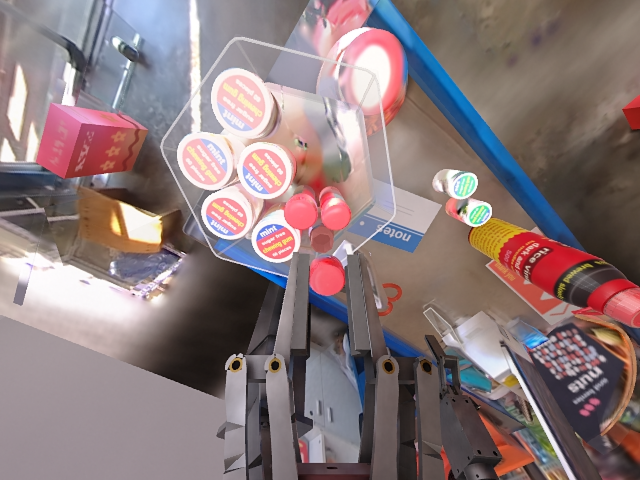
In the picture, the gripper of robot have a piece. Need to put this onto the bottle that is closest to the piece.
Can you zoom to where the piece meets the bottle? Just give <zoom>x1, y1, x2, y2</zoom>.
<zoom>260, 210, 360, 310</zoom>
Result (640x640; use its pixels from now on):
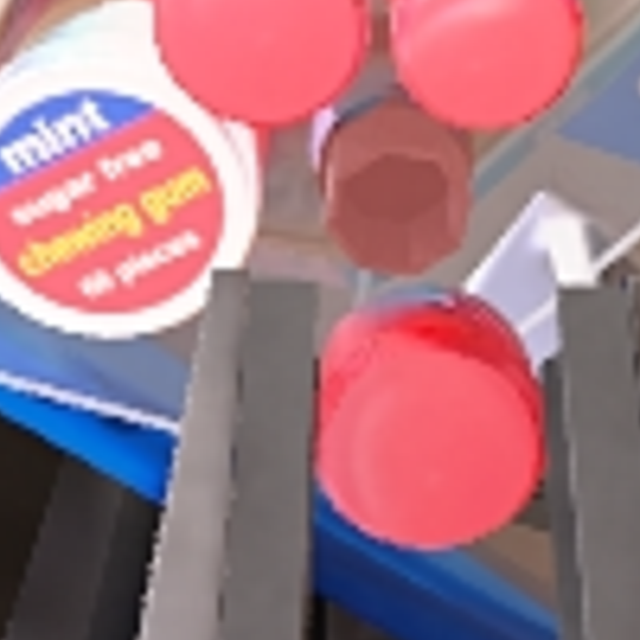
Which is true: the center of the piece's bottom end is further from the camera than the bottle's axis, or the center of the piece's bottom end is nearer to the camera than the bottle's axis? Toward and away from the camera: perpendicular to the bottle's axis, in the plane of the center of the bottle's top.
further
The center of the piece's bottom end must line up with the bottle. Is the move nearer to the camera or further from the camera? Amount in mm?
7.5 mm nearer
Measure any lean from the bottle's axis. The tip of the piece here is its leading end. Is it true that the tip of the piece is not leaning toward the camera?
Yes
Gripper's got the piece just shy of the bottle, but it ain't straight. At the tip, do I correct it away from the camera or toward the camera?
Toward
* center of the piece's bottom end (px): (424, 386)
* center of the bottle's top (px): (398, 212)
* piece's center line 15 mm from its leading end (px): (429, 434)
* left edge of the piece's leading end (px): (315, 397)
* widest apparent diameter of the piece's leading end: 217 px
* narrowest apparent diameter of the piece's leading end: 202 px
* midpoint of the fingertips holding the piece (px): (433, 332)
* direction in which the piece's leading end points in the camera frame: [-0.01, -0.24, 0.97]
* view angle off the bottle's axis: 25°
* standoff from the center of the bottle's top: 38.8 mm
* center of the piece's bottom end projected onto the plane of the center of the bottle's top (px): (410, 254)
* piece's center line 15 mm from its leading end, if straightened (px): (431, 453)
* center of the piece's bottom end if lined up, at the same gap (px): (409, 339)
